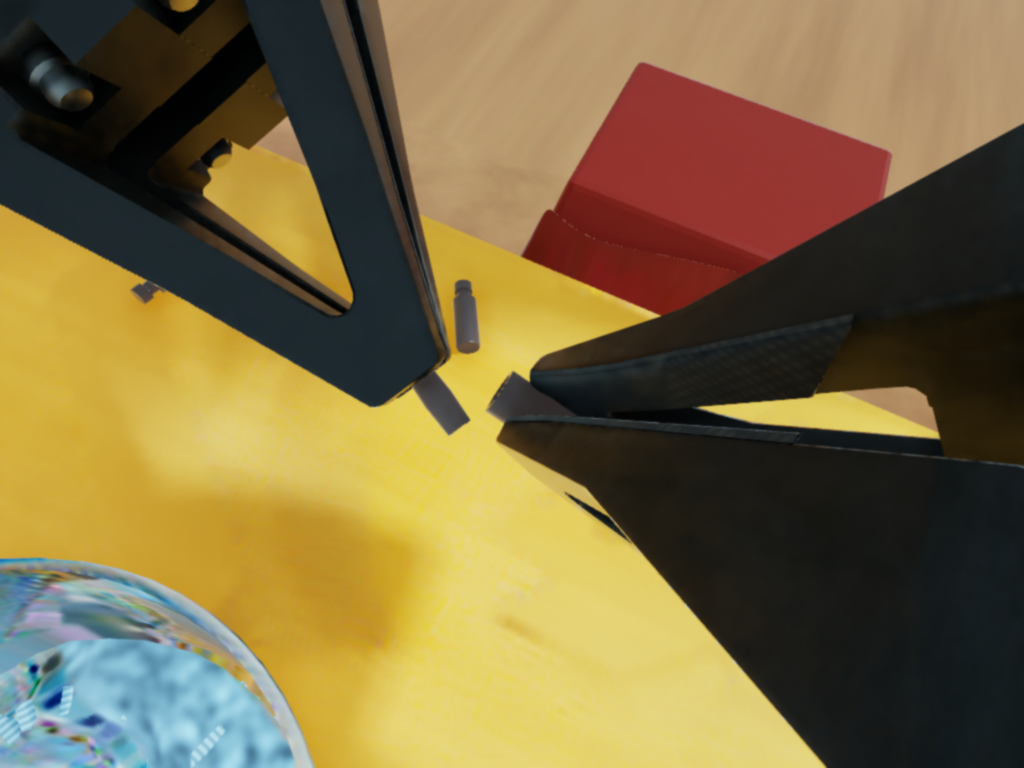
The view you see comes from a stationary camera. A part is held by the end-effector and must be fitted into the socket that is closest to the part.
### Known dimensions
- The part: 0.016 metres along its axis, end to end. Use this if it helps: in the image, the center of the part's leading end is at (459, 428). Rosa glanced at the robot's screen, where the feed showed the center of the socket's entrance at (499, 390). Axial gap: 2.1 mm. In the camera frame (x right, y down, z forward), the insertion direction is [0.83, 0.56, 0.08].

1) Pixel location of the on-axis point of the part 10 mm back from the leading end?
(424, 380)

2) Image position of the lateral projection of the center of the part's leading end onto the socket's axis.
(489, 384)

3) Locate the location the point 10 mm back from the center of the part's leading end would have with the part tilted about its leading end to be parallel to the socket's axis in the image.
(409, 394)

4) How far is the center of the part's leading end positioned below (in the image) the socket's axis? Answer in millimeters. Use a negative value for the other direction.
8.9

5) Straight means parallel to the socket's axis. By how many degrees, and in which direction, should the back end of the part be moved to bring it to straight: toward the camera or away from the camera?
6°, toward the camera

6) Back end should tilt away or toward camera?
toward

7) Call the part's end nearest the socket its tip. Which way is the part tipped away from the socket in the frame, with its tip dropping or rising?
dropping

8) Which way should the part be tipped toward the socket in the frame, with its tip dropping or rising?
rising

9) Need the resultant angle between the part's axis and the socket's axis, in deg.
20 degrees
